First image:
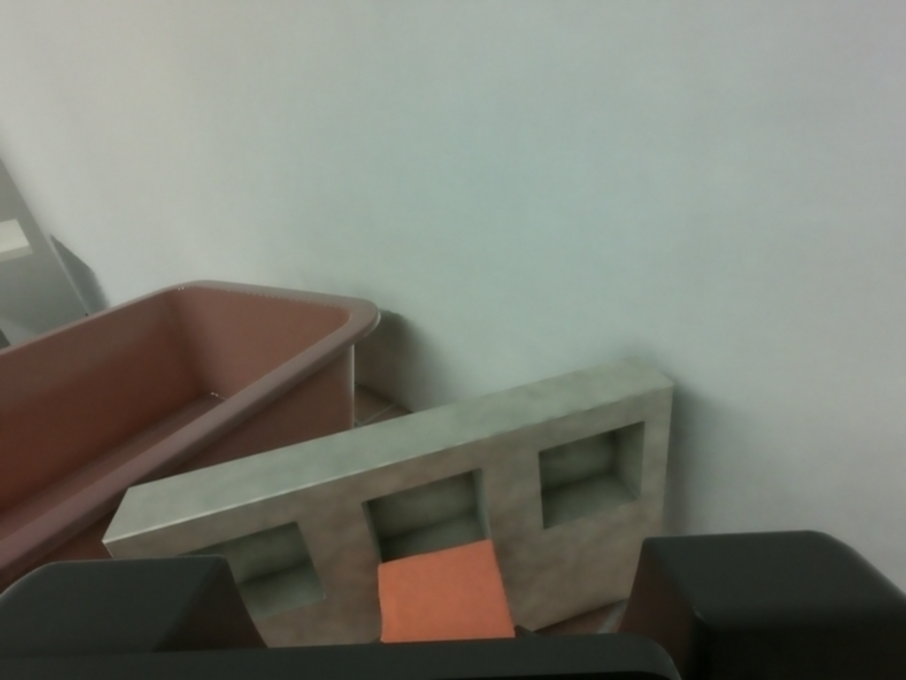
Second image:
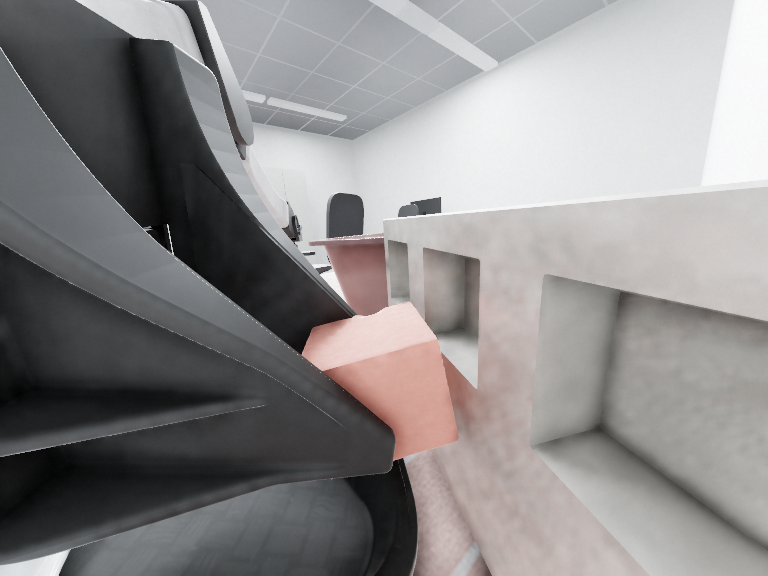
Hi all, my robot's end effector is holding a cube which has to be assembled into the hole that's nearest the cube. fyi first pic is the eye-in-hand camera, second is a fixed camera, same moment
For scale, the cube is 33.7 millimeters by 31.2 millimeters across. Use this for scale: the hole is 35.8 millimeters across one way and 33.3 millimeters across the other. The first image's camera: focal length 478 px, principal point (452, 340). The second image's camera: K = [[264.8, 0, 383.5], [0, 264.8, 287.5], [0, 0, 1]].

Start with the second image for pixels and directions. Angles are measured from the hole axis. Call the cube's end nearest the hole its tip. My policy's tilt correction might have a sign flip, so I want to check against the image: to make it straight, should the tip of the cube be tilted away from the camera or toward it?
The tip should be tilted away from the camera.

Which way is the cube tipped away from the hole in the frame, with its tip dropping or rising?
rising

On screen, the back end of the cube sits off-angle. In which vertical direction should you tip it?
Up

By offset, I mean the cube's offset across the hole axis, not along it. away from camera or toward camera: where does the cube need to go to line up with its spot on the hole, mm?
toward camera, 7.9 mm

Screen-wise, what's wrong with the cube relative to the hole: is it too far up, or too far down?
It's too far down on the screen.
